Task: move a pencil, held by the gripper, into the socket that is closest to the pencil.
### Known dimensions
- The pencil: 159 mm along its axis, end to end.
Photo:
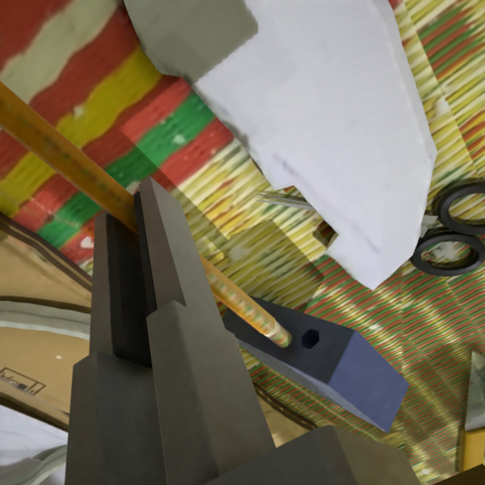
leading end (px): (285, 340)
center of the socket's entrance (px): (310, 338)
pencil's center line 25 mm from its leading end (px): (251, 312)
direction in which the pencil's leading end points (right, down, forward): [0.58, 0.57, 0.58]
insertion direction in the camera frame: [0.63, 0.60, 0.50]
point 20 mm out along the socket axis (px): (281, 313)
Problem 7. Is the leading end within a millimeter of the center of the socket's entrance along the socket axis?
no
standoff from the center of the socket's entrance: 3.5 mm
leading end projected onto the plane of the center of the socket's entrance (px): (290, 344)
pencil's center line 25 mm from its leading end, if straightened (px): (248, 309)
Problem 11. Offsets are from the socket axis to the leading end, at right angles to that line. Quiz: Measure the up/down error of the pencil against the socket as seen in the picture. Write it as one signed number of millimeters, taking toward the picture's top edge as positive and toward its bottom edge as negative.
-7.0 mm
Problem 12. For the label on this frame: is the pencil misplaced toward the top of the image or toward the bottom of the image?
Bottom
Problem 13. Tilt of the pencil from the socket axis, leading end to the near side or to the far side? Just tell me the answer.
far side
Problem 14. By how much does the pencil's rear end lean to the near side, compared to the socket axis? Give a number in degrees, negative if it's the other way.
6
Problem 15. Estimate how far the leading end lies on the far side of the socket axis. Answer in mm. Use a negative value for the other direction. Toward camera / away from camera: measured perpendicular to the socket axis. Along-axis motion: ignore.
6.4
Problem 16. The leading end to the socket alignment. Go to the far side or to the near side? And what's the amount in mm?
near side, 6.4 mm
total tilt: 6°
